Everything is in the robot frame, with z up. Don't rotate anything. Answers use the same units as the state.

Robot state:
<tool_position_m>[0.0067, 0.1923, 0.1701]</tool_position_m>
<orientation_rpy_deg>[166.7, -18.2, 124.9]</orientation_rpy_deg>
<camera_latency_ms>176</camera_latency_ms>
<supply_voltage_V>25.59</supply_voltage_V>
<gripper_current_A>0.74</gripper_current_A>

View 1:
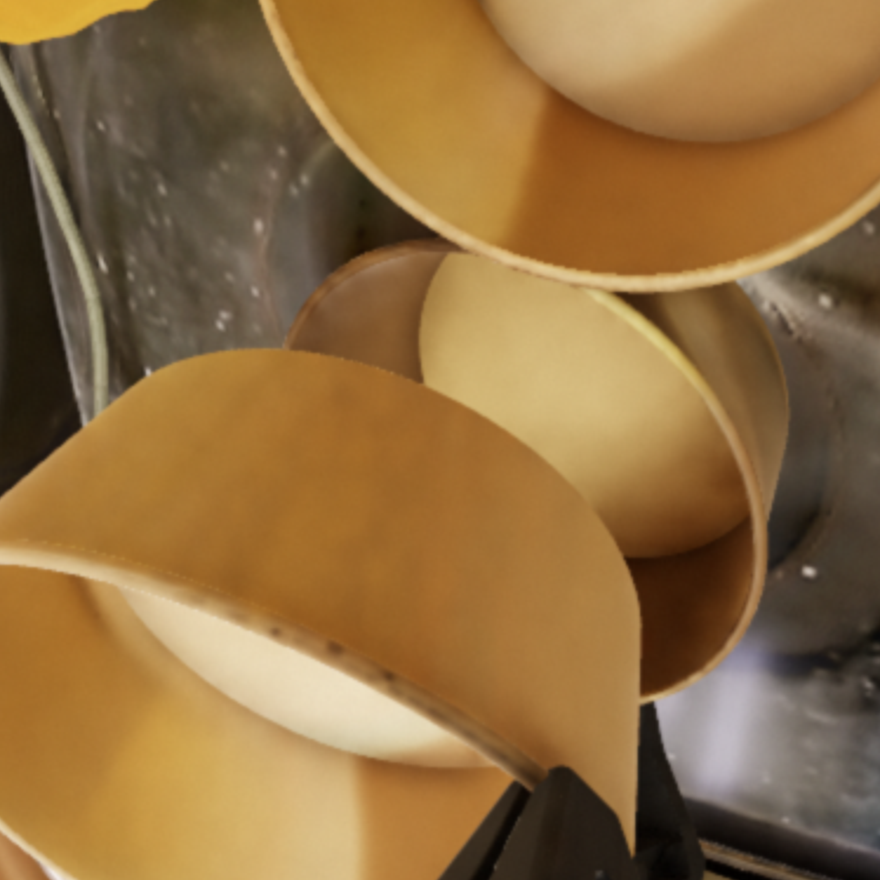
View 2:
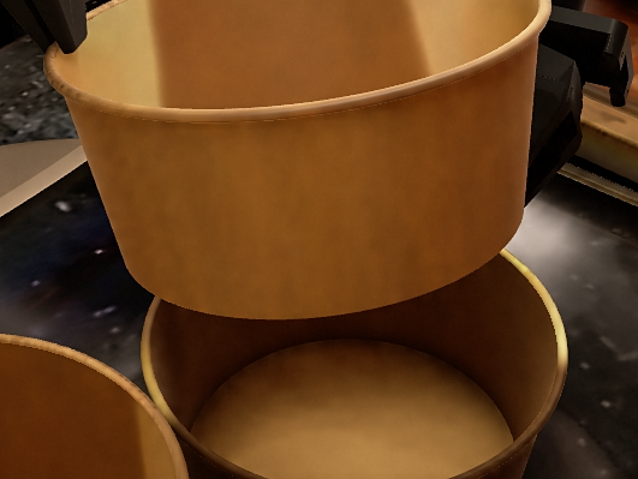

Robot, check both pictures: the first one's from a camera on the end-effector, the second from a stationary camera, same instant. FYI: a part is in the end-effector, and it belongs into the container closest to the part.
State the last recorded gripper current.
0.74 A
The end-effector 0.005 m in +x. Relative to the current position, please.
[0.0050, 0.0000, 0.0000]
